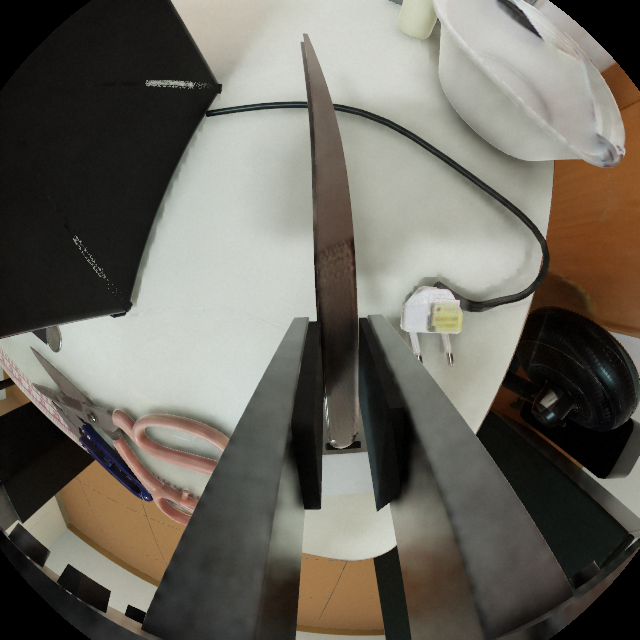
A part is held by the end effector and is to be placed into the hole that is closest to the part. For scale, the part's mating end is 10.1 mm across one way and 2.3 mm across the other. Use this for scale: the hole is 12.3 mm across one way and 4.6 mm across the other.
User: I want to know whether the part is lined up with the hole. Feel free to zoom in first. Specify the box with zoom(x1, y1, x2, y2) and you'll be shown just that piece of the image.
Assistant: zoom(280, 310, 450, 480)
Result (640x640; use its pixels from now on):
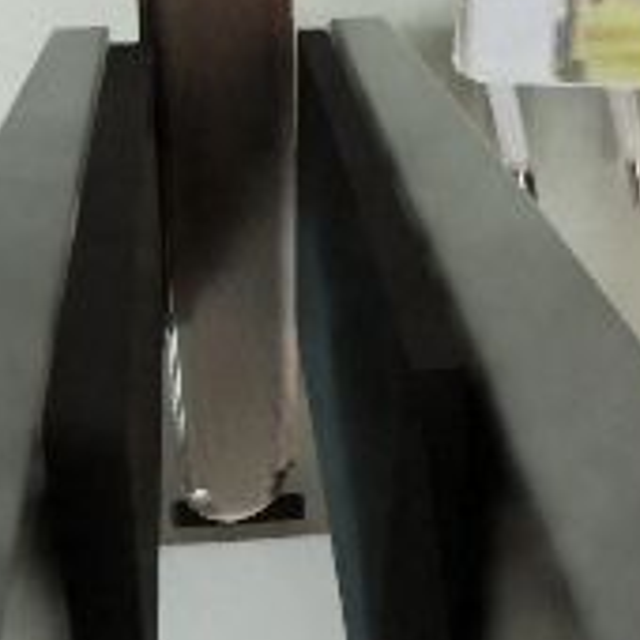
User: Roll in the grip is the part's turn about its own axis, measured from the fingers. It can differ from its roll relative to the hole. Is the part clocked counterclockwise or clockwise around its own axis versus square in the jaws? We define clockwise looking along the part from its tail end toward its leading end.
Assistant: Counterclockwise
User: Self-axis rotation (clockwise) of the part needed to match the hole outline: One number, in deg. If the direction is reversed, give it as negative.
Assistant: 17
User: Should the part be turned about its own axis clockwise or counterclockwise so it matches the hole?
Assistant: Clockwise
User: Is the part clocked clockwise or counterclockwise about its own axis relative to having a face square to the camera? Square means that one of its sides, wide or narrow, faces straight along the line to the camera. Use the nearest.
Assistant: Counterclockwise
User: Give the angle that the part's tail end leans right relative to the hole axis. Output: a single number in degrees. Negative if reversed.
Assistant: -1
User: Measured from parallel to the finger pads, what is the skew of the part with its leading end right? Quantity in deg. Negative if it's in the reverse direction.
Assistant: 2
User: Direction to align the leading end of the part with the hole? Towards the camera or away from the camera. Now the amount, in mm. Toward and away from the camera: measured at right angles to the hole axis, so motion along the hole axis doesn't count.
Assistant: Away, 5.4 mm
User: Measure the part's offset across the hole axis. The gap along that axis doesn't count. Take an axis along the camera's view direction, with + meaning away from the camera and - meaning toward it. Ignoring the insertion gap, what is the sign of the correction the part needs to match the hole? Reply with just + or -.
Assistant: +
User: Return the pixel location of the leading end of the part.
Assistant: (239, 519)
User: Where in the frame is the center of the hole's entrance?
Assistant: (239, 510)
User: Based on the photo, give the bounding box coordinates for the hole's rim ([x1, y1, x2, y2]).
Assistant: [170, 491, 311, 528]
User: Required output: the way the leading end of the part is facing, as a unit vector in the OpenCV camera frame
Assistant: [0.08, 0.99, 0.12]
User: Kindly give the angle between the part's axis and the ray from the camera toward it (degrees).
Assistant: 56°
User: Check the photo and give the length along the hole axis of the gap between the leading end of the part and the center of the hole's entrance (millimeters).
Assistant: 2.8 mm
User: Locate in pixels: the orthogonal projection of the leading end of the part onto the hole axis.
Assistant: (238, 485)
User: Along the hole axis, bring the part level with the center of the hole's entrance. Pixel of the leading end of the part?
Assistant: (240, 544)
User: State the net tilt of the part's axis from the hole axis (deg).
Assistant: 1°
